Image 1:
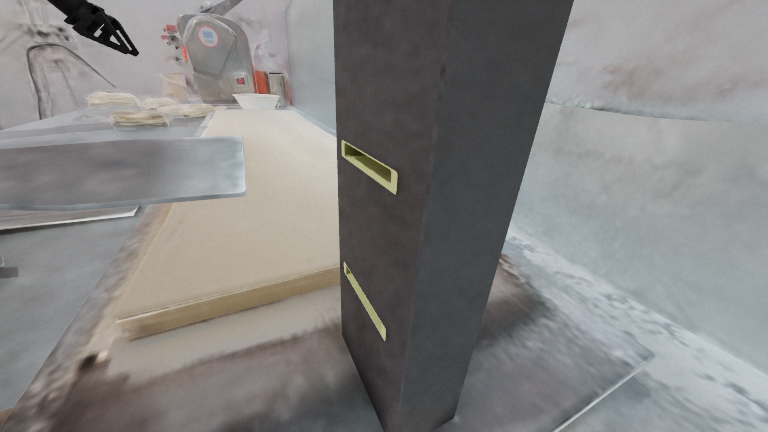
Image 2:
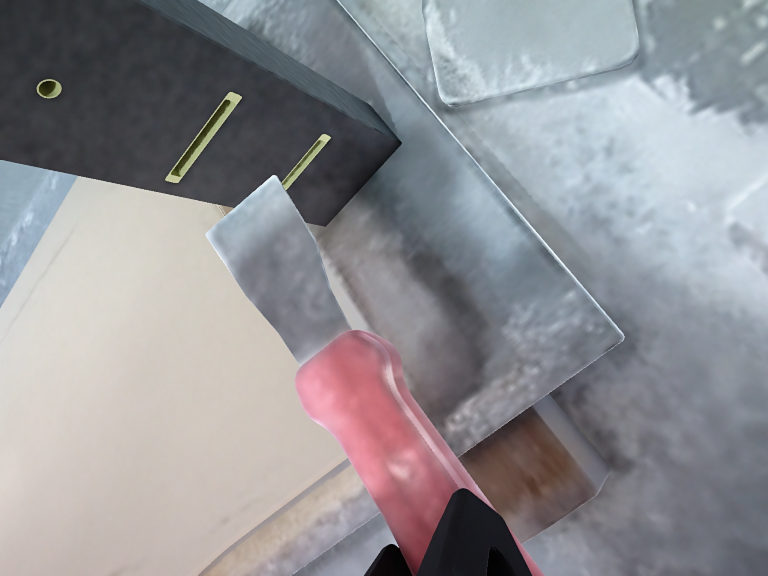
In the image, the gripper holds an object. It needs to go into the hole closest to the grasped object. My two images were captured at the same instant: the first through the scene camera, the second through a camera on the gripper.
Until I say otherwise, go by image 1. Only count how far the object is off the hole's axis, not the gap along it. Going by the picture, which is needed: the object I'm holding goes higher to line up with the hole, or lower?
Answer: lower
